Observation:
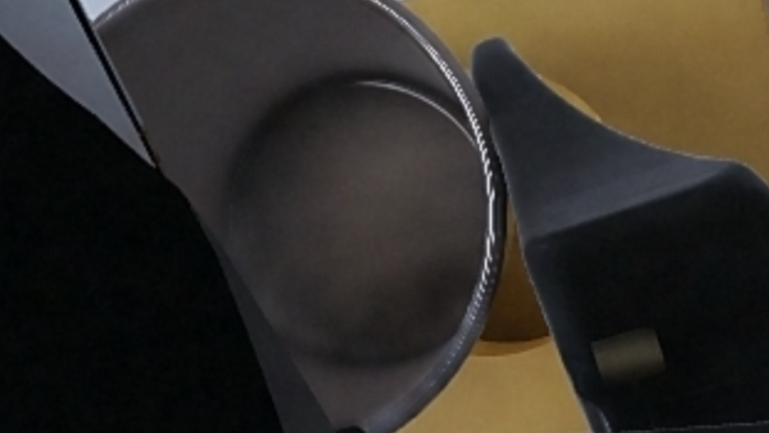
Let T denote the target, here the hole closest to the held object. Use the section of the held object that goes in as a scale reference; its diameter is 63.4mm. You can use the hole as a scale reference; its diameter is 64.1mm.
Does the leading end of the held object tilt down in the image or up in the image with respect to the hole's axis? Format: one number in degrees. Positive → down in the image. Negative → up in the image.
-1
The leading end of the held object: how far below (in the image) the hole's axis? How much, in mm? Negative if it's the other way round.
2.0
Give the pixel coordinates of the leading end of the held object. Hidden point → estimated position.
(366, 218)
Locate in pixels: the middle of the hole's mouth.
(484, 211)
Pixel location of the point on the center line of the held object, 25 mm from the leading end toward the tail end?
(339, 218)
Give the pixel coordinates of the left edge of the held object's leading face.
(228, 219)
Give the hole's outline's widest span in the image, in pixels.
290
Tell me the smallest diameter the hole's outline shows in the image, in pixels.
285
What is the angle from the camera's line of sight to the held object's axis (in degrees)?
12
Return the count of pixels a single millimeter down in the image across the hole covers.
4.5
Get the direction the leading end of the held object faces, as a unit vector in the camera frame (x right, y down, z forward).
[0.17, -0.02, 0.98]
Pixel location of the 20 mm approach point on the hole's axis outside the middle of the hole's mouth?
(468, 208)
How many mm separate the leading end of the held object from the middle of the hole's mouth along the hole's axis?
Hard to tell from nearly end-on: roughly 11 to 35 mm. A side view would help.
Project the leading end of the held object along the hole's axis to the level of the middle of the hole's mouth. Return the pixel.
(386, 220)
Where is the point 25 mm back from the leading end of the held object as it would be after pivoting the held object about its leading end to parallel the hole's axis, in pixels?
(330, 215)
